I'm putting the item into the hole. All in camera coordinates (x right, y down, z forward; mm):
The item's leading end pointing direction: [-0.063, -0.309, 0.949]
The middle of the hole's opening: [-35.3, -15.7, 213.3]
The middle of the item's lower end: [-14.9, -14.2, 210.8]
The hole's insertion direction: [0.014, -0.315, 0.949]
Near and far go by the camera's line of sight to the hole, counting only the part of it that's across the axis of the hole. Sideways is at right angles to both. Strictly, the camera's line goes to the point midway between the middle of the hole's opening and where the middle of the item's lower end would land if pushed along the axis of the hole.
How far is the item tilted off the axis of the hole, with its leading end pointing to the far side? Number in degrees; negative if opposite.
2.4
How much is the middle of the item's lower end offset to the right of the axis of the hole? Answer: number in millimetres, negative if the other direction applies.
18.3
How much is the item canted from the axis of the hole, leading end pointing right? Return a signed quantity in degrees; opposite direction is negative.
-3.7
